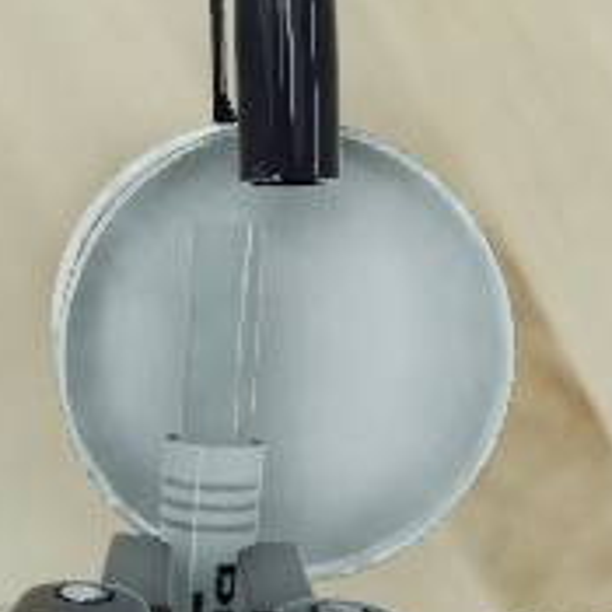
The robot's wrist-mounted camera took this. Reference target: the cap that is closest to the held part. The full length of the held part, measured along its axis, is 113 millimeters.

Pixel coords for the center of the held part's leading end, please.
(227, 224)
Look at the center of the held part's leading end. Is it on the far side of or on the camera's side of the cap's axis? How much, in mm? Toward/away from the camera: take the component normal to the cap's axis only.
Can't tell exactly from this view: somewhere between 12 mm to the camera's side and 12 mm to the far side. A closer look or another angle would help.
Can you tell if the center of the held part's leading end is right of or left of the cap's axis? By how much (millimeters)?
left, 8 mm
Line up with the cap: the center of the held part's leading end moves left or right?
right
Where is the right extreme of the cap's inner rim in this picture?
(331, 182)
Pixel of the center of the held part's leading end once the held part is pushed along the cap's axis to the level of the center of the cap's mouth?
(227, 183)
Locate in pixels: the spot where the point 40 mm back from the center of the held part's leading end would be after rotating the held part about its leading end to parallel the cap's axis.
(229, 545)
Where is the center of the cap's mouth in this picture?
(289, 182)
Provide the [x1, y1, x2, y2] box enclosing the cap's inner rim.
[248, 179, 331, 185]
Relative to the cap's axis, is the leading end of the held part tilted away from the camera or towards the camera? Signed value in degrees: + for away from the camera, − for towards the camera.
1.1
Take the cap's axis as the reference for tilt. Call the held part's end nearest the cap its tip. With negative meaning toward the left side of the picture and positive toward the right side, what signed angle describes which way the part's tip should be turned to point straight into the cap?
-4.0°
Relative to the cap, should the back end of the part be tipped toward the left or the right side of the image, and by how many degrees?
Toward the right side, 4.0 degrees
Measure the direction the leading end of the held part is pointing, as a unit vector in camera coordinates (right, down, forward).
[0.06, -1.00, 0.06]
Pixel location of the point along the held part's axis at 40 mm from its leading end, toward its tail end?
(207, 546)
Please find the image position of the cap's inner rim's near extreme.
(290, 179)
